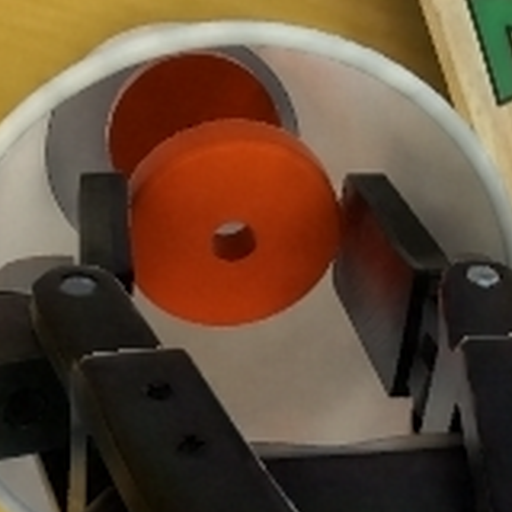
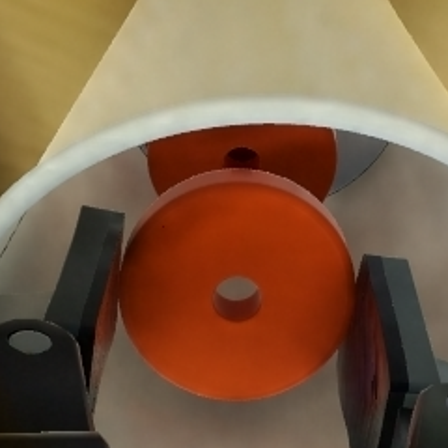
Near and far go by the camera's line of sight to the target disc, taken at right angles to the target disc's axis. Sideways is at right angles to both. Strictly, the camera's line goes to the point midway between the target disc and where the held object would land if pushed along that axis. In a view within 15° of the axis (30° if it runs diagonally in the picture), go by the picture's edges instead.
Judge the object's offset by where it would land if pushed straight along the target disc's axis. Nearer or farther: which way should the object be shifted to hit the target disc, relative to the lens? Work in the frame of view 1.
Nearer
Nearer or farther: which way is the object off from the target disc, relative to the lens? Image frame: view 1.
Farther
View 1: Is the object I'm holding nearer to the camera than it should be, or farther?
It's farther than it should be.
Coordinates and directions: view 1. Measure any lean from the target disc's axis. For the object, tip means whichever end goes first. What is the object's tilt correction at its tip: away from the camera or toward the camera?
The tip needs 11.4° away from the camera.
